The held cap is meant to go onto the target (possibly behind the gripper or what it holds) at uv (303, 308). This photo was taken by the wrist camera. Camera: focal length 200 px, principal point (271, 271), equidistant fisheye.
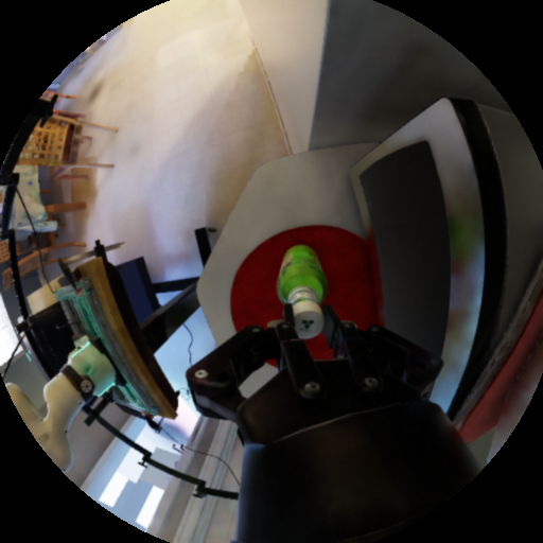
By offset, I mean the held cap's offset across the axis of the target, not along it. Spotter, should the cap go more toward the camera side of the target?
No

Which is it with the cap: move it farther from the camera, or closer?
Move it farther from the camera, 5.4 mm.

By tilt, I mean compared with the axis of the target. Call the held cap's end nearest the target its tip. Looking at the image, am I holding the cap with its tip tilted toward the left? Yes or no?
Yes

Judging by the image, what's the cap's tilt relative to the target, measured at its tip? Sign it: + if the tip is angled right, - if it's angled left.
-5°
